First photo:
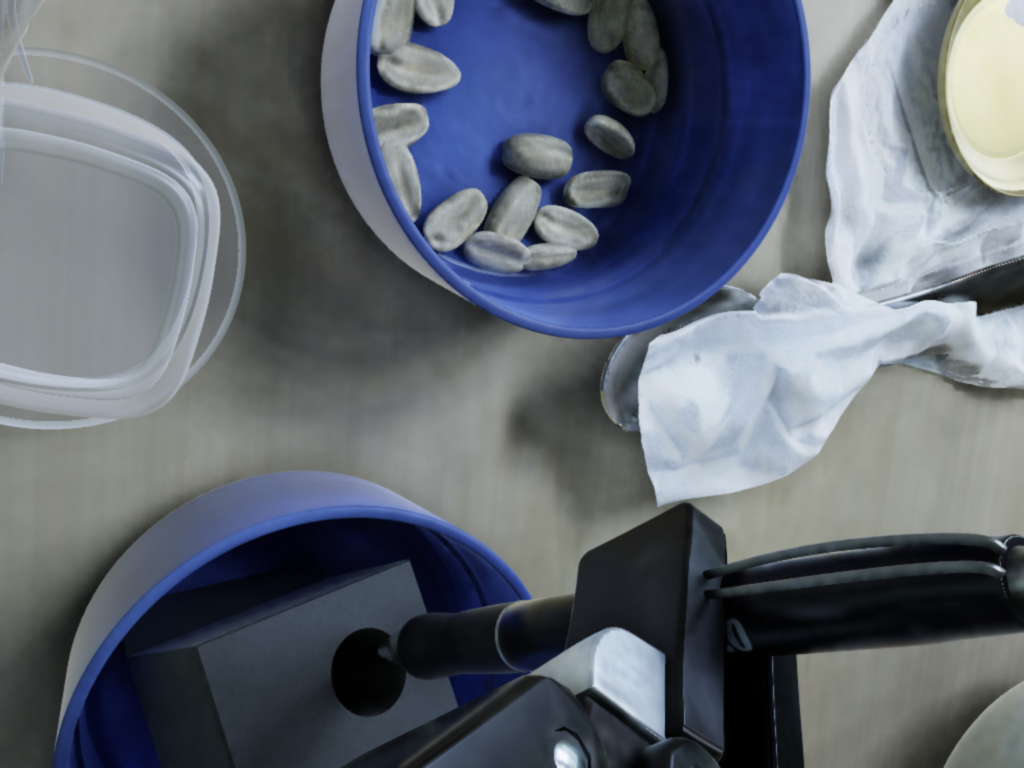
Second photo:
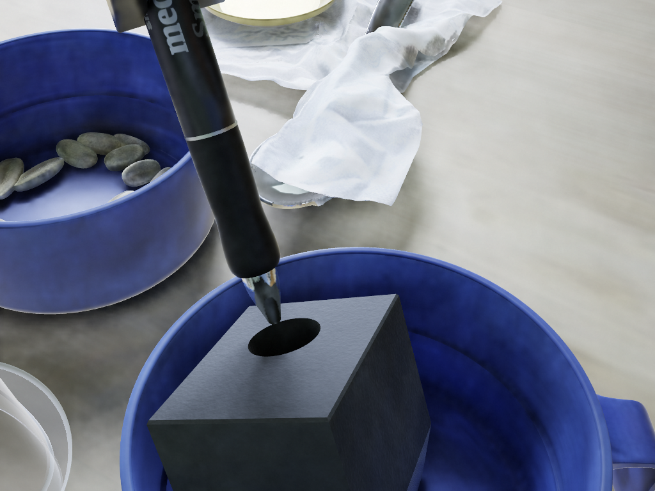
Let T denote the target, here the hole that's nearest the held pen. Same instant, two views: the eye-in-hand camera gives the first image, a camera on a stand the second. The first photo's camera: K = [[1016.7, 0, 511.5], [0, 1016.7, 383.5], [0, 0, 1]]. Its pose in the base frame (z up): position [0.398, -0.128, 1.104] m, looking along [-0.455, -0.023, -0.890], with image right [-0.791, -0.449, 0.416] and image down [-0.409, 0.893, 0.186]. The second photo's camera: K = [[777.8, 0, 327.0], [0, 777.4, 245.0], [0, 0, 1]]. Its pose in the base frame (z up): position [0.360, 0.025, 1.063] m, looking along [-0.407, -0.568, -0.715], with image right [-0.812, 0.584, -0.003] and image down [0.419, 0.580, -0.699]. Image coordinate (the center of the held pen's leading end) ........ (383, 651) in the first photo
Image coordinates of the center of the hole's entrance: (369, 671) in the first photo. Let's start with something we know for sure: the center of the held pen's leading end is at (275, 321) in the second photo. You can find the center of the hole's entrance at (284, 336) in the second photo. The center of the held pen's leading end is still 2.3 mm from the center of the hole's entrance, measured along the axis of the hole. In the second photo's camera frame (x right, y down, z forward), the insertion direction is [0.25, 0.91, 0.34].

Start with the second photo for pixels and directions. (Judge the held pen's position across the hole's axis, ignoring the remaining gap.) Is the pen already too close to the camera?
No
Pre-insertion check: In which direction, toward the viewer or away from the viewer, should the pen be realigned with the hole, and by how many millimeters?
Toward the viewer, 4.1 mm
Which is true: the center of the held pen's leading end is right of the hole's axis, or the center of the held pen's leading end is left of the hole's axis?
Left
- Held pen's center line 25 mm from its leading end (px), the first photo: (452, 643)
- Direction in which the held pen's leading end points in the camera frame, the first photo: [-0.59, 0.25, 0.76]
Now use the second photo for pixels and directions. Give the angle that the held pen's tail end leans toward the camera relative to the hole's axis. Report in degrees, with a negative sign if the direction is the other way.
1
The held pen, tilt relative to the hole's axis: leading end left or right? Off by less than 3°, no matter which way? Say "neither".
neither
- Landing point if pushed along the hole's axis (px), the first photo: (377, 651)
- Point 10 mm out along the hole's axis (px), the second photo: (271, 297)
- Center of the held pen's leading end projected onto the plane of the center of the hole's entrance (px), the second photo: (278, 330)
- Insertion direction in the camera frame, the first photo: [-0.61, 0.25, 0.75]
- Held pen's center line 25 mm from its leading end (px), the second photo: (242, 223)
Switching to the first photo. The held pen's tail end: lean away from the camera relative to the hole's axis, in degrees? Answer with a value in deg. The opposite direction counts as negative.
-1
